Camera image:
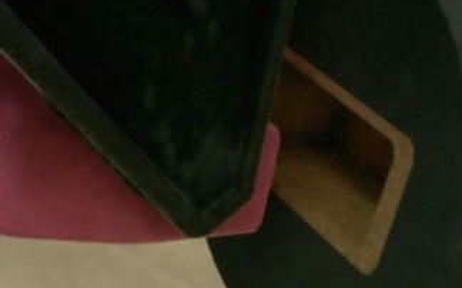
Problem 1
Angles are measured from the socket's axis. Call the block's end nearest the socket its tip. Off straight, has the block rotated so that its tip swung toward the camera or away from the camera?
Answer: Toward the camera
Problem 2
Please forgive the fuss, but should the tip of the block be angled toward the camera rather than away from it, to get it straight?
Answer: No
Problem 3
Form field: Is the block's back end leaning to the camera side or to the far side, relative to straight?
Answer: The back end leans 1.7° to the far side.
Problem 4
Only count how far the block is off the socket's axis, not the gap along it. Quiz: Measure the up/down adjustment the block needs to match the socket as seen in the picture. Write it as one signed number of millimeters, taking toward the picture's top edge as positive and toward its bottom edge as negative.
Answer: -2.0 mm
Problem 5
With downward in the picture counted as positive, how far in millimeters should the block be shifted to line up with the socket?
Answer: +2.0 mm
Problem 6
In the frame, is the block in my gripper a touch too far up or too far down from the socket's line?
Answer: up
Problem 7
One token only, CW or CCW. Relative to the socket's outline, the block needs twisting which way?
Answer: CW
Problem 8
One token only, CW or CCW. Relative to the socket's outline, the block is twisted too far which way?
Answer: CCW
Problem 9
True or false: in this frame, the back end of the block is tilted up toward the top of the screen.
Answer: False
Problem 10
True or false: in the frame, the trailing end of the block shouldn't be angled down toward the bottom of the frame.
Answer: True
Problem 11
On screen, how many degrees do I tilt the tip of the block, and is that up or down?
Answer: 1.9°, down
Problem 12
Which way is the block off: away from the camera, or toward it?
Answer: away
